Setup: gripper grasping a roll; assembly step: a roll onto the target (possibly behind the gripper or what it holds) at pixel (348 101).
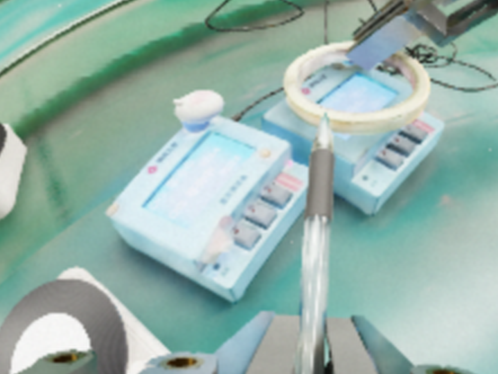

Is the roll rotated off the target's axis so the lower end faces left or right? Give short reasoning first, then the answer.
Lower end at [356, 89]
10 mm back along its center line: [356, 78]
If it were straight, that would be at [358, 78]
The difference has a component of 1.8 px left
At about 1.55 px/mm, that's 1.8 / 1.55 = 1.2 mm
Its back end leans asin(1.2 / 10) = 7° that way, so its lower end points right
Final answer: Right

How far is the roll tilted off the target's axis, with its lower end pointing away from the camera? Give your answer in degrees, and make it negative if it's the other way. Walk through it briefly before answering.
If it were straight, the roll would be seen about 52° from end-on
It's seen about 51° from end-on
Its back end leans 52 - 51 = 1° closer to the camera, so its lower end points farther from the camera
Final answer: +1

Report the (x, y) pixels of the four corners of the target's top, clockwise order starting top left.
[259, 116], [344, 54], [428, 94], [354, 164]

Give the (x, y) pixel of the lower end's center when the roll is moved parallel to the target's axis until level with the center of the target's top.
[354, 104]
